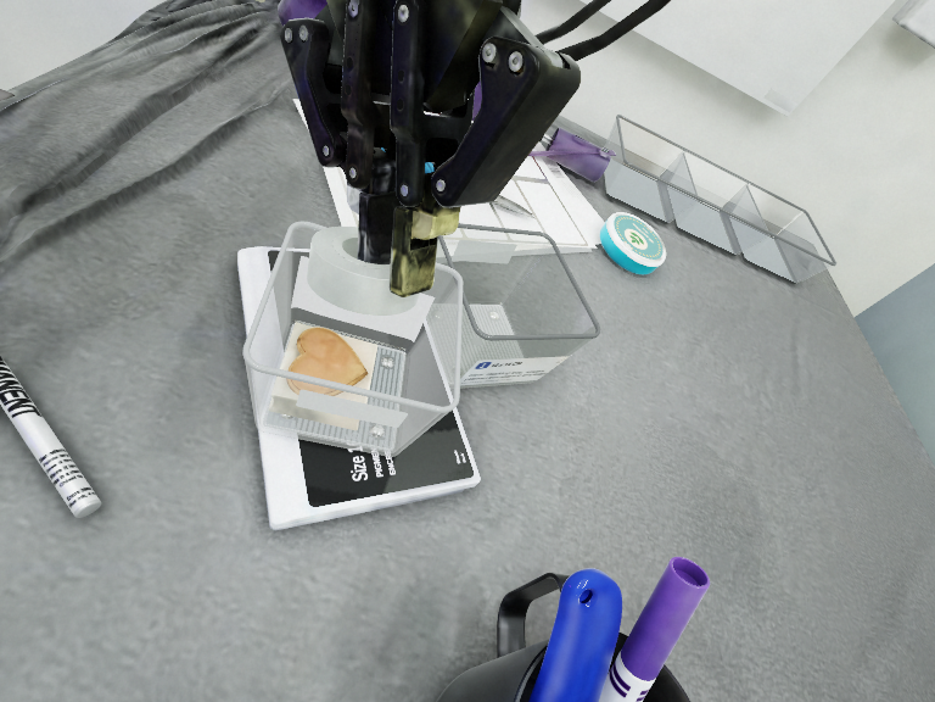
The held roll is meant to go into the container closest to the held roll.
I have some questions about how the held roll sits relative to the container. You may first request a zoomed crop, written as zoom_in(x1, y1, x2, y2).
zoom_in(130, 140, 610, 620)
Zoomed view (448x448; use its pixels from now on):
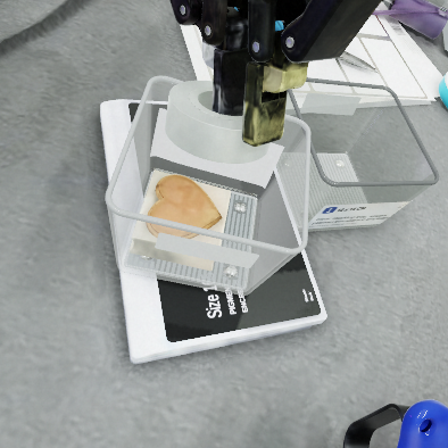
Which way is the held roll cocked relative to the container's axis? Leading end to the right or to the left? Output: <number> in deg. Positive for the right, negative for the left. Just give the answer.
+7
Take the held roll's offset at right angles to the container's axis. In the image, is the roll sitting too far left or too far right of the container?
Left
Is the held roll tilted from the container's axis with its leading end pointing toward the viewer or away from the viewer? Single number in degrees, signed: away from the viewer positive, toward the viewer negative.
-17
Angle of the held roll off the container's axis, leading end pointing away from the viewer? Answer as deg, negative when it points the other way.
-17
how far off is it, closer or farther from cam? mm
farther, 2 mm
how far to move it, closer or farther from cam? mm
closer, 2 mm
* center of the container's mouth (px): x=224, y=157
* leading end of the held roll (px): x=218, y=136
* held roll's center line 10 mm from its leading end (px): x=221, y=118
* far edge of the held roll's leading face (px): x=228, y=115
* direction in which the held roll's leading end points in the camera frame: [-0.28, 0.80, 0.52]
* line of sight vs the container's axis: 43 degrees
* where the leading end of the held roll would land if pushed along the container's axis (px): x=213, y=150
